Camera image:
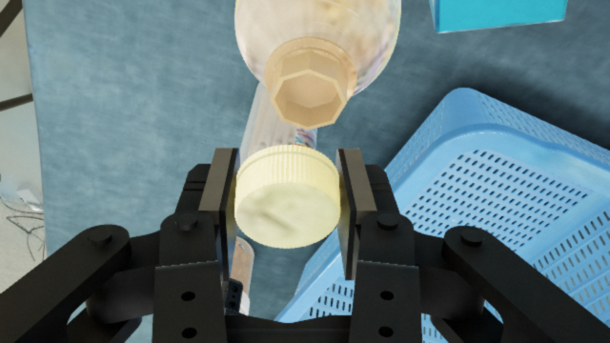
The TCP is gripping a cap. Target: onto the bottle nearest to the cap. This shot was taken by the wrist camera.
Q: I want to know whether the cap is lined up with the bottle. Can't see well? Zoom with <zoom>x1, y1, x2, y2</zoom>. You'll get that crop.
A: <zoom>180, 30, 410, 260</zoom>
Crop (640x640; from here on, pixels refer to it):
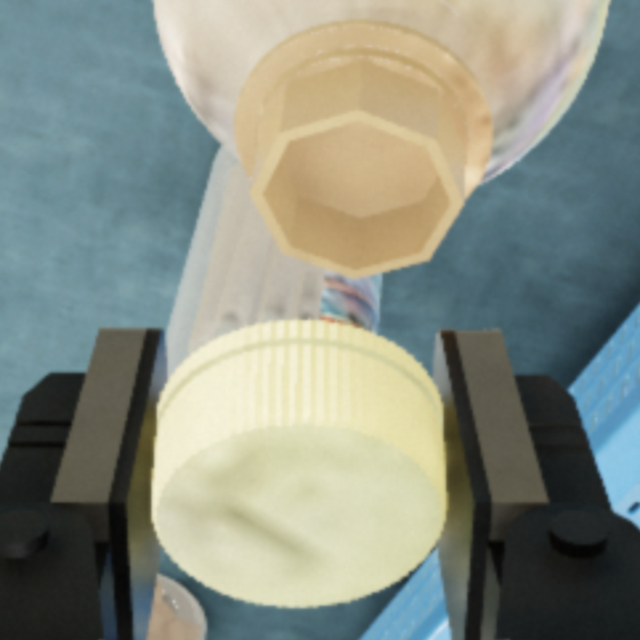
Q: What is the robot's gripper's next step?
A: Swing the cap's back end 5° left, pivoting on its leading end. Move the cap 3.9 mm right and 6.4 mm toward the camera. Then slide it straight on.
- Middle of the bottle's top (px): (356, 199)
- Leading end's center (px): (300, 423)
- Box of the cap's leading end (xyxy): [156, 318, 442, 515]
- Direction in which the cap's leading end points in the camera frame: [-0.03, -0.71, 0.70]
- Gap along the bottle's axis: 30.8 mm
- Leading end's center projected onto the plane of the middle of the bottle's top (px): (319, 238)
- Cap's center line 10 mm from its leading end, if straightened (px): (292, 494)
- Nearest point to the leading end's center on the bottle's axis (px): (341, 384)
